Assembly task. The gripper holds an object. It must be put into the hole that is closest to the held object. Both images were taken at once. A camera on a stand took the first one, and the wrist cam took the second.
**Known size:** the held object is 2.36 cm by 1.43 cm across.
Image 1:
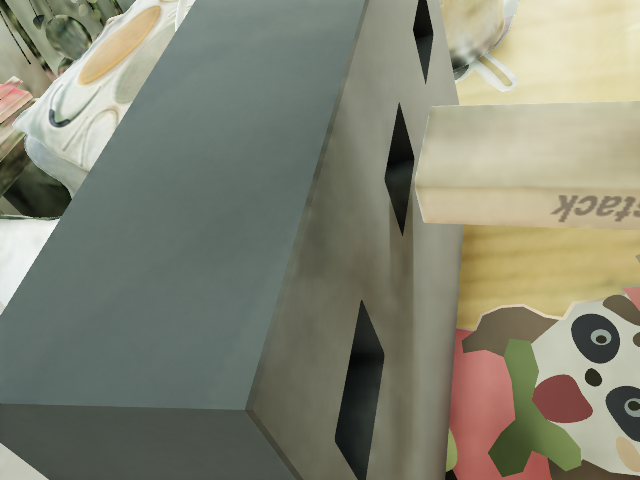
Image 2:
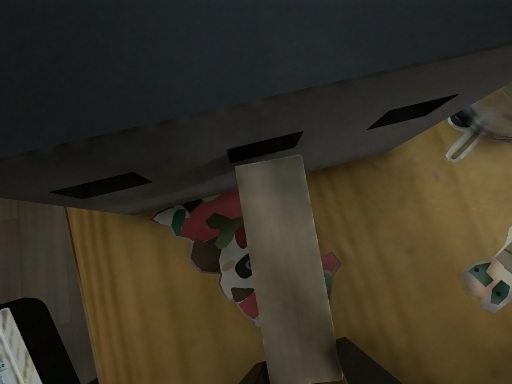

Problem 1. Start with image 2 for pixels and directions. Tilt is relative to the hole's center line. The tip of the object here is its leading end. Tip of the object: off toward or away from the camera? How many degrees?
Toward, 3°

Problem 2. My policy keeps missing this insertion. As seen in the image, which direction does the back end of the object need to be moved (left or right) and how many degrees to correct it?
Right, 5 degrees

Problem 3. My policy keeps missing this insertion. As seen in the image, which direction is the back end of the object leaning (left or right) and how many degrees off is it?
Left, 5 degrees
